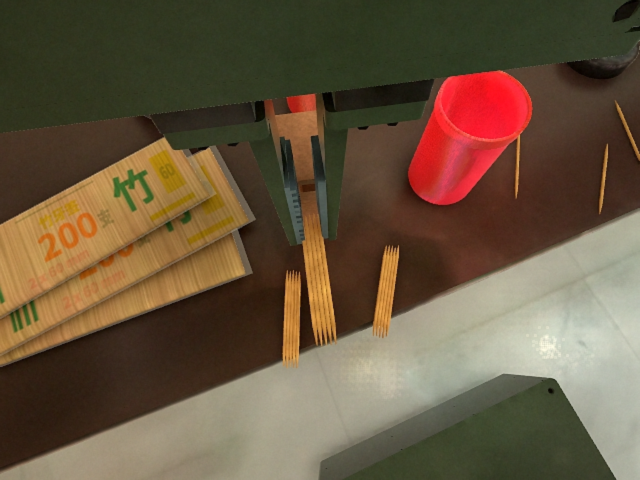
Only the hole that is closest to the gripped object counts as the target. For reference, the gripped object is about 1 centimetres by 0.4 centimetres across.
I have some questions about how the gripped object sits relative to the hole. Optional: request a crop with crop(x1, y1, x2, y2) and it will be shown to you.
crop(260, 130, 410, 280)
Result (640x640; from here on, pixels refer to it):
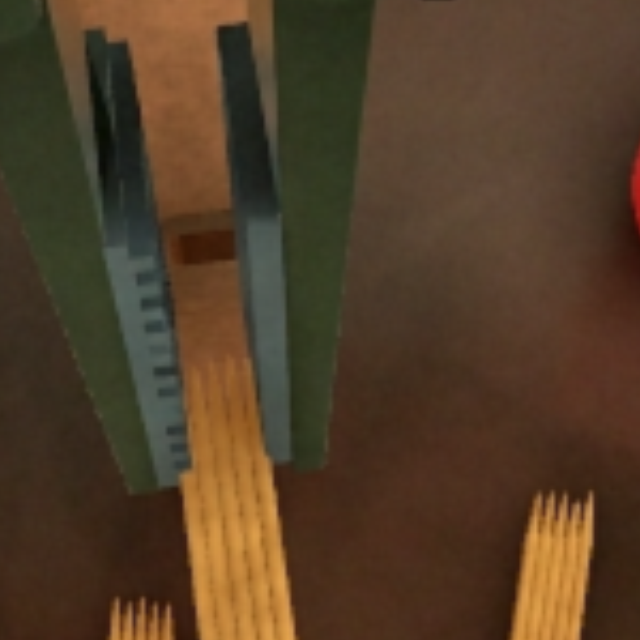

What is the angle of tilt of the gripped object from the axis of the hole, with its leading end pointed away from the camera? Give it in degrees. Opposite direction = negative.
0

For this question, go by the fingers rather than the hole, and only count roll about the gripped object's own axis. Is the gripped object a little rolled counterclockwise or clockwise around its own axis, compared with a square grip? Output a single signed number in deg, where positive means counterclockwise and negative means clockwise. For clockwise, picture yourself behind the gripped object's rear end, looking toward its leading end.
+1

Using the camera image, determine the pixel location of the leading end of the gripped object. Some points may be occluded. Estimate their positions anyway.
(211, 361)

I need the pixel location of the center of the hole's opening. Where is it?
(229, 245)

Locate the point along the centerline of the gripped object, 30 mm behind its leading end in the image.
(244, 618)

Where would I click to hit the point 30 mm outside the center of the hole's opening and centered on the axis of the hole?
(260, 489)

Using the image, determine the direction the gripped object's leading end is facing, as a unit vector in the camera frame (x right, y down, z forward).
[-0.13, -0.94, 0.33]

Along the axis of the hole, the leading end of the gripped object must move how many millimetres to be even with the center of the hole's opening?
13.9 mm

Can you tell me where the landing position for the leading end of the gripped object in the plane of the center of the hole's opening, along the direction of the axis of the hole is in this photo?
(198, 252)
